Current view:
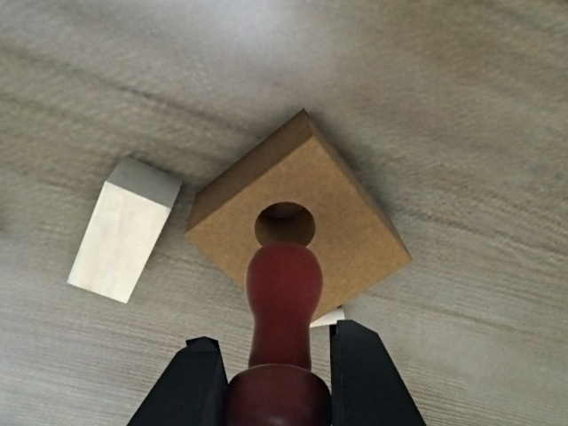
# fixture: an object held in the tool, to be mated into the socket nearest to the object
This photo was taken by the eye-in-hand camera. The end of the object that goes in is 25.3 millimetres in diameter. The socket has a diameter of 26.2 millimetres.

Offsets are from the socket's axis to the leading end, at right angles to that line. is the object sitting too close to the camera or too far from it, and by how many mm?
too close to the camera, 9 mm
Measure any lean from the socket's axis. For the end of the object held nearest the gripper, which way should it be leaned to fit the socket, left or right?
right
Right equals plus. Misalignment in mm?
-1 mm
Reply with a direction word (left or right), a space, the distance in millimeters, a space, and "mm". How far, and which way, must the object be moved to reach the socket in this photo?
right 1 mm
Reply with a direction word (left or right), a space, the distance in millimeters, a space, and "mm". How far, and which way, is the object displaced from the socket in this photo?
left 1 mm
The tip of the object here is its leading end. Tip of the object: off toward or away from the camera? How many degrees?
Toward, 12°
